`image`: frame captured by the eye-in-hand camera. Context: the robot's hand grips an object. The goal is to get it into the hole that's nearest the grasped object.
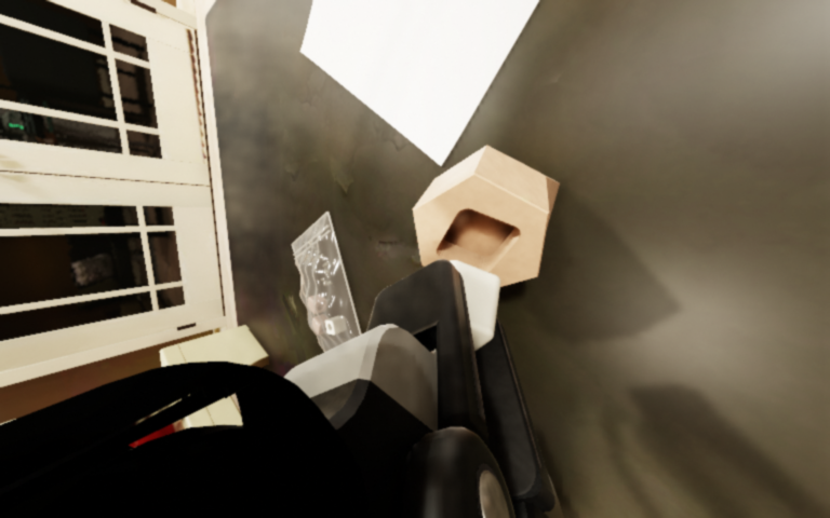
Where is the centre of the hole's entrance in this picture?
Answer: (474, 243)
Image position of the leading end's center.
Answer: (462, 284)
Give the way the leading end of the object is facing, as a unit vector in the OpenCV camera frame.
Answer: [0.32, -0.66, 0.68]
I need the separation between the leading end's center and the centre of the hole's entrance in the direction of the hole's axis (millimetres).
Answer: 20 mm
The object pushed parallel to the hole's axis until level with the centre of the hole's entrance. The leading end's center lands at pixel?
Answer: (474, 243)
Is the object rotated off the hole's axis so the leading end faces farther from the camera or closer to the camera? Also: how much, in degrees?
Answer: Closer, 4°
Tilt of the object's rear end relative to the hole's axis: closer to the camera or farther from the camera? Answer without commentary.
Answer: Farther
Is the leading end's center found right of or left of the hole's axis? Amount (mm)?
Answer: 0 mm
